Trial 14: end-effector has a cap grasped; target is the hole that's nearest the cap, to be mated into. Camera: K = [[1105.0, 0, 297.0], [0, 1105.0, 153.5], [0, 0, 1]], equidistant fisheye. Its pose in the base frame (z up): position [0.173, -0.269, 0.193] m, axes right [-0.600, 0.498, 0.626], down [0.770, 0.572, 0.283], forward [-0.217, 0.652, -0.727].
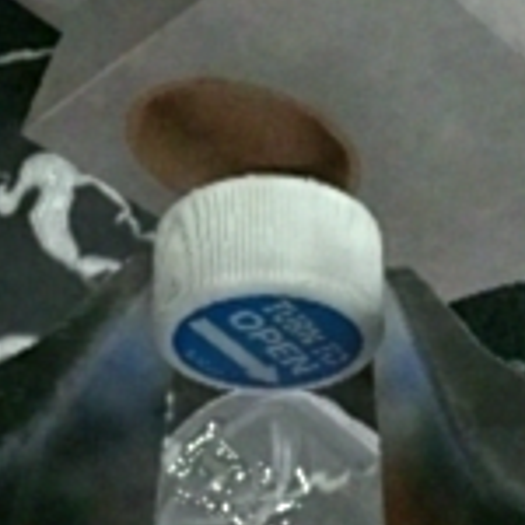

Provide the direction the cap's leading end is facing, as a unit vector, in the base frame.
[-0.73, -0.03, -0.69]
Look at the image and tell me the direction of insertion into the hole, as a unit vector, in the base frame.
[-0.86, 0.00, -0.51]
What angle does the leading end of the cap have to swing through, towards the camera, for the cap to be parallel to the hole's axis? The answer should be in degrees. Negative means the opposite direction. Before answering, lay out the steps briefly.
If it were straight, the cap would be seen about 61° from end-on
It's seen about 55° from end-on
Its tail end leans 61 - 55 = 6° towards the camera, so its leading end points away from the camera
Answer: 6
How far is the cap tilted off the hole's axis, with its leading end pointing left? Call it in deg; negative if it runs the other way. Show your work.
Leading end at (268, 243)
10 mm back along its center line: (267, 306)
If it were straight, that would be at (251, 308)
The difference has a component of 14.8 px right
At about 7.67 px/mm, that's 14.8 / 7.67 = 1.9 mm
Its tail end leans asin(1.9 / 10) = 11° that way, so its leading end points left
Answer: 11
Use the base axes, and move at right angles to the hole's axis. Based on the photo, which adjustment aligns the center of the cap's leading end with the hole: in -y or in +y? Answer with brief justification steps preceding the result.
Move right ≈ -6.6 mm, along [-0.39, 0.65, 0.66]
Move away from the camera ≈ -1.1 mm, along [0.33, 0.76, -0.56]
y: -6.6 × 0.65 + -1.1 × 0.76 = -5.1 mm
Answer: -y
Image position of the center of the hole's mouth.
(241, 156)
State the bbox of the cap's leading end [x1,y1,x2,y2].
[156, 174, 380, 302]
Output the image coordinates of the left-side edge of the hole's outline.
(134, 127)
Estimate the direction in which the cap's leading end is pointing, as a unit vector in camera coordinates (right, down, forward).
[-0.01, -0.77, 0.63]
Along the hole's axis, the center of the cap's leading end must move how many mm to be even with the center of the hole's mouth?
11.8 mm
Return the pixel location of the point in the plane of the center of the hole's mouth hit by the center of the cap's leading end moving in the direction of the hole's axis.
(286, 172)
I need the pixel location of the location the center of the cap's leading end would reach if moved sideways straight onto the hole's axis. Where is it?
(221, 227)
